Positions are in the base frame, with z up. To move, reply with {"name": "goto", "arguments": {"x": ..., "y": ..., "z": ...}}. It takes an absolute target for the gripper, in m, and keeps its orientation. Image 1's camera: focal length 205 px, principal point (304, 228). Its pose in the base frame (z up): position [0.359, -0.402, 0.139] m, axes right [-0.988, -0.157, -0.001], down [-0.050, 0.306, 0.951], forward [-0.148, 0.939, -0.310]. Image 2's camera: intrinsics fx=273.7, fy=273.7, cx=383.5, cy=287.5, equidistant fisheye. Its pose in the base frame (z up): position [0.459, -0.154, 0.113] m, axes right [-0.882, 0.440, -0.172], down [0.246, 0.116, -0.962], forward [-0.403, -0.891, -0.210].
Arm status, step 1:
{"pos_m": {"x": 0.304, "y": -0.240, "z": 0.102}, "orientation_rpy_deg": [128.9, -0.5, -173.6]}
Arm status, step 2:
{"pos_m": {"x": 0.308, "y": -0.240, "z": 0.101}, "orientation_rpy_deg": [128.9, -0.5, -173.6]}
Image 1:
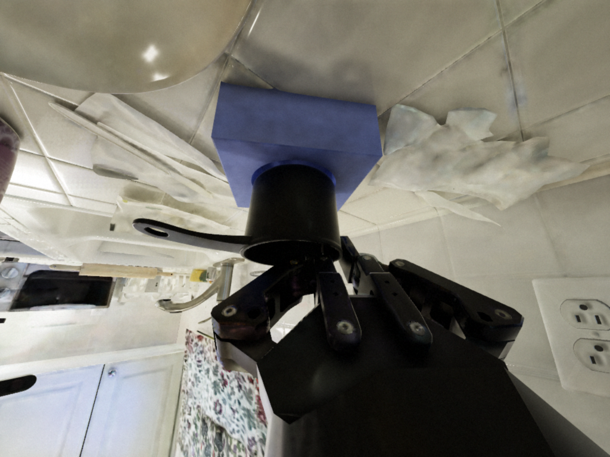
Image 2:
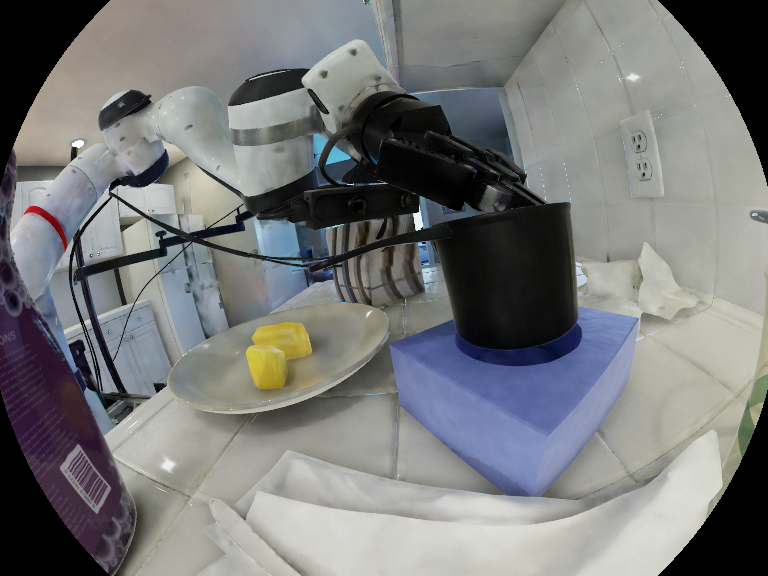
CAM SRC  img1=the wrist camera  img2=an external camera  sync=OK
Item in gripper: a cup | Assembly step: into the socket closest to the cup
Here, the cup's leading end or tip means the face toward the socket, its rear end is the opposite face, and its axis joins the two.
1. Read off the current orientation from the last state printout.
[128.9, -0.5, -173.6]
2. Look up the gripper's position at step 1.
{"x": 0.304, "y": -0.240, "z": 0.102}
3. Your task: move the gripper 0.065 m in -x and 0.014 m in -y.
{"name": "goto", "arguments": {"x": 0.243, "y": -0.254, "z": 0.101}}
